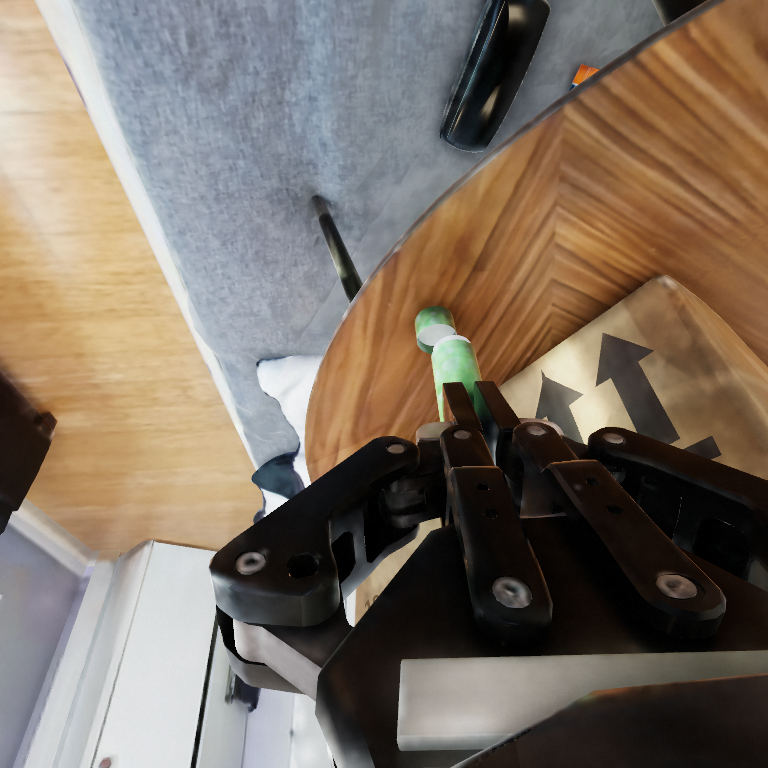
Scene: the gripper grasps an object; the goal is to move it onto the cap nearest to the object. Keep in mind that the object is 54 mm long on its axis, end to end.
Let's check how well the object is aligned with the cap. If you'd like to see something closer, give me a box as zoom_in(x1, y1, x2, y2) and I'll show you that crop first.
zoom_in(360, 250, 520, 410)
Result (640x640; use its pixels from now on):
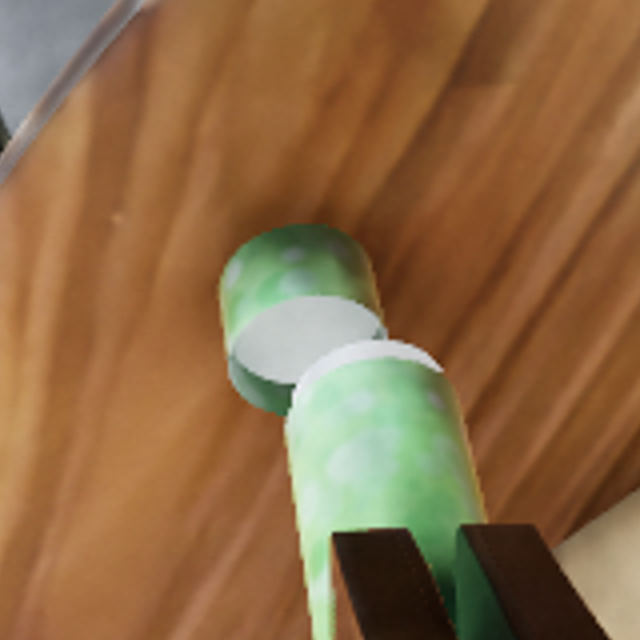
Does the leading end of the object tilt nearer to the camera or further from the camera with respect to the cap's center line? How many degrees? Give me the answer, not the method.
nearer, 1 degree
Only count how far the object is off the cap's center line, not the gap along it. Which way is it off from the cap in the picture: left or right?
Right
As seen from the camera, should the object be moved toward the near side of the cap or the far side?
far
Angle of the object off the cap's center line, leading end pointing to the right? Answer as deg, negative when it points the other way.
0
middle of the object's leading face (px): [366, 390]
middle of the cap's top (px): [304, 330]
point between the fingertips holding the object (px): [420, 619]
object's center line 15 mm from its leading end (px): [387, 495]
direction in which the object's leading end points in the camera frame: [-0.04, -0.74, 0.67]
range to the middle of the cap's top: 21.7 cm
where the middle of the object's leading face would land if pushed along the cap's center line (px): [343, 278]
